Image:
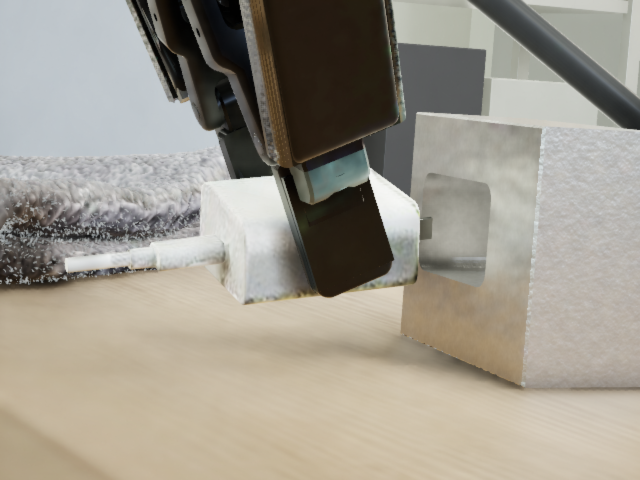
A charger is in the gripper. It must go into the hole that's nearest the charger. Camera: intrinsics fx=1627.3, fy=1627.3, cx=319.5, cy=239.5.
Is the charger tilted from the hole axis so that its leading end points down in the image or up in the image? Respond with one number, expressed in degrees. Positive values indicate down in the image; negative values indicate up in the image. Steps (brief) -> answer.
Leading end at (421, 220)
50 mm back along its center line: (245, 239)
If it were straight, that would be at (245, 214)
The difference has a component of 25.4 px down in the image
At about 3.86 px/mm, that's 25.4 / 3.86 = 6.6 mm
Its back end leans asin(6.6 / 50) = 8° that way, so its leading end points up in the image
Answer: -8
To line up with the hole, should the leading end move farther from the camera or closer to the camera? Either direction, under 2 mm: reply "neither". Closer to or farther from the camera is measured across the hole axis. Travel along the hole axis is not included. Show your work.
Leading end at (421, 220), hole at (453, 228)
Gap along the axis ≈ 4.9 mm
Pushed straight in, it lands at (438, 220)
Its miss has a component of 15.0 px farther from the camera
Scale that way ≈ 1.59 px/mm
Offset = 15.0 / 1.59 = 9.4 mm
Answer: closer
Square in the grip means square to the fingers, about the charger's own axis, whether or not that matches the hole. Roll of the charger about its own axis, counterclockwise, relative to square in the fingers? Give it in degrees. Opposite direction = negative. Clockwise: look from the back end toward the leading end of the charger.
-5
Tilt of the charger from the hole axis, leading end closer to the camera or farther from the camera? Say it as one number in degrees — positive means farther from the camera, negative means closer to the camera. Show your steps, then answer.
If it were straight, the charger would be seen about 66° from end-on
It's seen about 67° from end-on
Its back end leans 67 - 66 = 1° farther from the camera, so its leading end points closer to the camera
Answer: -1
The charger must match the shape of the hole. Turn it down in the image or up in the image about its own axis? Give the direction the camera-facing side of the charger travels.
up
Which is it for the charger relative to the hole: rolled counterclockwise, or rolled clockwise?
clockwise
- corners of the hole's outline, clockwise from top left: (424, 171), (492, 184), (483, 290), (417, 268)
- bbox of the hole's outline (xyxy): [417, 171, 492, 290]
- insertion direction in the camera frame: [0.93, 0.03, 0.35]
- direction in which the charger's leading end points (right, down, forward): [0.94, -0.10, 0.33]
